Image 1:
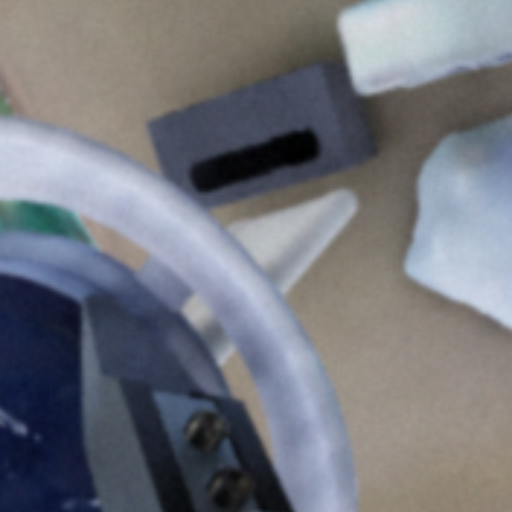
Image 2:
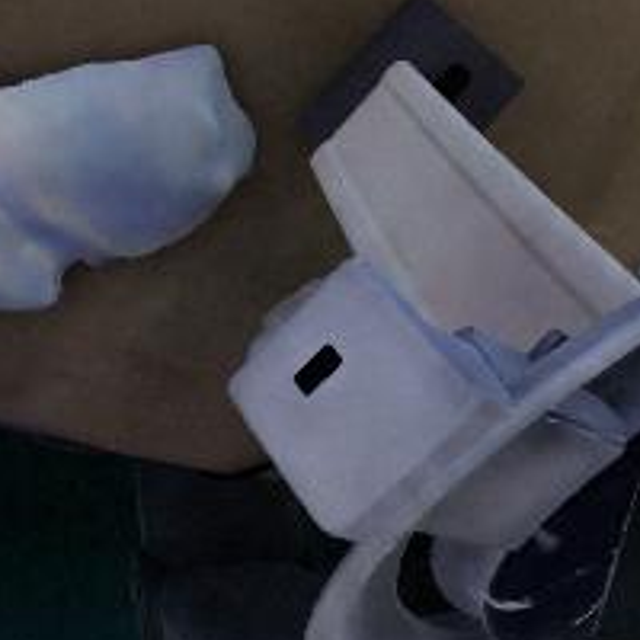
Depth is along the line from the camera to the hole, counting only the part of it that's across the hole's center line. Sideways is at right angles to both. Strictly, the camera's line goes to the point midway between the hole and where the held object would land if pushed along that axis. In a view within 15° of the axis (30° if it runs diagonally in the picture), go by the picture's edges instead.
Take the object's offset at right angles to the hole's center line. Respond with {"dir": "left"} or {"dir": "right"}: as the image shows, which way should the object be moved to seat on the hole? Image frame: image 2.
{"dir": "right"}
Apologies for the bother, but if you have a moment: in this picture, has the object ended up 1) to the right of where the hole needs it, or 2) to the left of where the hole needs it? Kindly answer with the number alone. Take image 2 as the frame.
2
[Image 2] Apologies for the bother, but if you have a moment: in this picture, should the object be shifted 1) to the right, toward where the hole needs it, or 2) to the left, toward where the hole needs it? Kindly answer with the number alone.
1
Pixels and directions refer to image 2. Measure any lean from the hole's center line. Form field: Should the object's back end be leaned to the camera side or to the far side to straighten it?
The back end should be leaned 4° to the far side.
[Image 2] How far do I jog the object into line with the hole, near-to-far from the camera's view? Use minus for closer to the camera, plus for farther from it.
+22.4 mm
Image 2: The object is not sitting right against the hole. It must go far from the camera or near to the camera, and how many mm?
Far from the camera, by 22.4 mm.
